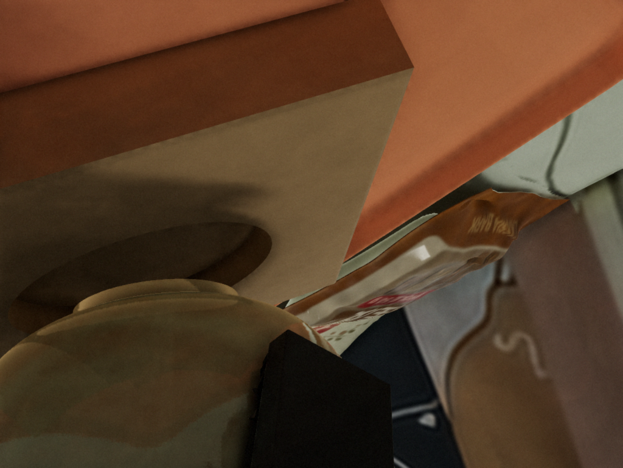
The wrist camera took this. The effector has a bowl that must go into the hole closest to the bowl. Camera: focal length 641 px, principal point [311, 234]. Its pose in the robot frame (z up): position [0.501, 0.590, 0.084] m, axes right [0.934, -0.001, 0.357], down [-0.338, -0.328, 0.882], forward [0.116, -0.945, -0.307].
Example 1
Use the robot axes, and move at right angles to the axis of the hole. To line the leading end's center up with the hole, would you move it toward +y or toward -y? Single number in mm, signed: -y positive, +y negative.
0

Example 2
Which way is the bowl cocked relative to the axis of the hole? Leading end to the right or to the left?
Right

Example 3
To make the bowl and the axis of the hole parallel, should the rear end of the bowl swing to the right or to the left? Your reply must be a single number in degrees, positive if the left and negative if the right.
-11

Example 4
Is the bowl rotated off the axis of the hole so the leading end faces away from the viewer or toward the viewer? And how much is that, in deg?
1° away

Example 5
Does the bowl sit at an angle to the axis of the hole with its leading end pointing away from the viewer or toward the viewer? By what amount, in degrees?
1° away

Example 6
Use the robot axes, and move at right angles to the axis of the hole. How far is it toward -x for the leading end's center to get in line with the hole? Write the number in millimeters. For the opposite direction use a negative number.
1

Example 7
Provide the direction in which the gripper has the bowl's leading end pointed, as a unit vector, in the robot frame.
[0.19, -0.04, -0.98]

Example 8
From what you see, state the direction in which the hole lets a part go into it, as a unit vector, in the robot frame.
[0.00, 0.00, -1.00]

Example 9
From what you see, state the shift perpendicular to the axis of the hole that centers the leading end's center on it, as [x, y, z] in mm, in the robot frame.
[-0.7, -0.4, 0.0]
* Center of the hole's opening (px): [149, 284]
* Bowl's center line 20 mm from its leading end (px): [164, 374]
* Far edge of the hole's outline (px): [159, 317]
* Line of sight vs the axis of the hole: 72°
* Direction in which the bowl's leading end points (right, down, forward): [-0.17, -0.92, 0.36]
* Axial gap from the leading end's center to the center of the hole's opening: 7 mm
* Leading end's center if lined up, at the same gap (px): [156, 306]
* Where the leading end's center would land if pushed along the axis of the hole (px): [151, 283]
